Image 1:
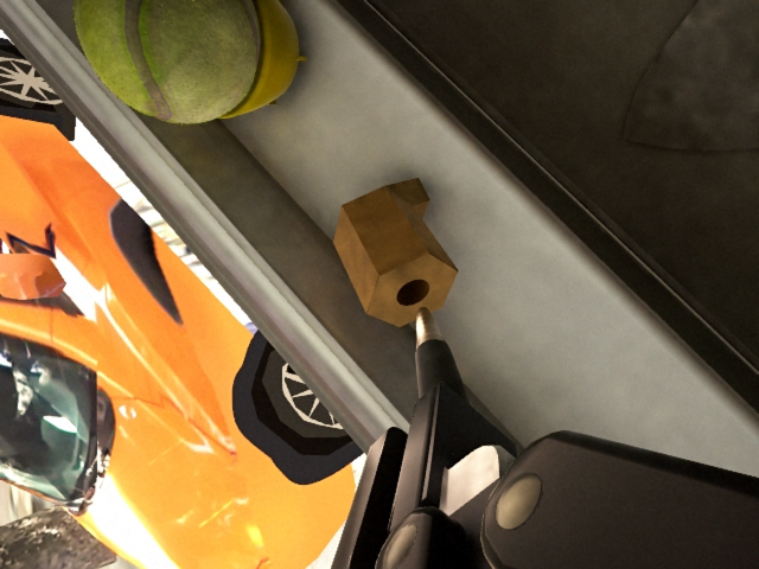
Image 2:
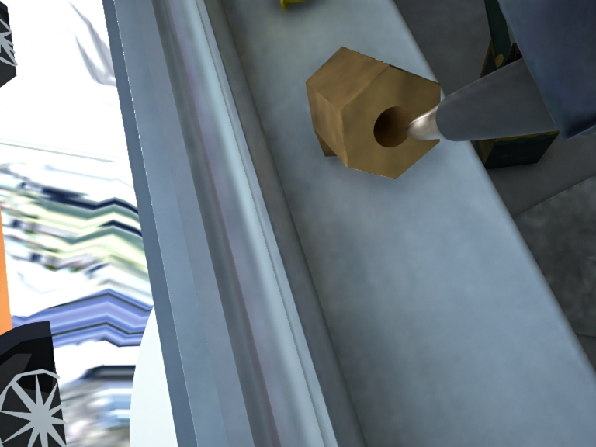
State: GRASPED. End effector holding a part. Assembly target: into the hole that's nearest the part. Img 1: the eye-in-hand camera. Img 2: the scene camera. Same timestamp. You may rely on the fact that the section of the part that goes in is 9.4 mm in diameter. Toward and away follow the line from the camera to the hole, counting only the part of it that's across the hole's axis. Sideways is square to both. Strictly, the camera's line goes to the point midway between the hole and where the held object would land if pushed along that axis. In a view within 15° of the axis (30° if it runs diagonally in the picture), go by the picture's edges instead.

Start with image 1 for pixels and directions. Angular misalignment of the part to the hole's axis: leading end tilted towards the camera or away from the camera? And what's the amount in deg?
24 deg away
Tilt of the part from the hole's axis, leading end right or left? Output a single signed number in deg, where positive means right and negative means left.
+9
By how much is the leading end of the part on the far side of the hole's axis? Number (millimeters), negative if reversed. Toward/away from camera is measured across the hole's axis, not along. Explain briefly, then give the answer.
Image 1: leading end at (423, 310), hole at (413, 292)
Image 2: leading end at (411, 131), hole at (393, 127)
Let g be the gap along the axis, d the offset away from image 1's camera, and s the offset to the right in image 1
s ≈ -0.2 mm
In image 1 it looks 6.7 mm out along the axis: 0.78 g + 0.62 d = 6.7
In image 2 it looks -1.9 mm across the axis (down is positive): 0.92 d - 0.38 s = -1.9
Solving: g = 10.3 mm, d = -2.1 mm
=> -2.1
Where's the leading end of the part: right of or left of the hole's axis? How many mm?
0.2 mm left
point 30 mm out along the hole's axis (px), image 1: (452, 360)
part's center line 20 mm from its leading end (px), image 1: (431, 346)
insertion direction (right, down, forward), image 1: [-0.35, -0.67, 0.66]
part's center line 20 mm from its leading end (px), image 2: (449, 119)
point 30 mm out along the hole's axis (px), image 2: (449, 166)
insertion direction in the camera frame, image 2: [-0.23, -0.51, 0.83]
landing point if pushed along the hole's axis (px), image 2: (394, 120)
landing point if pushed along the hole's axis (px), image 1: (410, 289)
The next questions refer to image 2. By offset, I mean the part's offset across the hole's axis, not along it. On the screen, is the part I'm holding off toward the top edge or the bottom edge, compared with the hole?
top
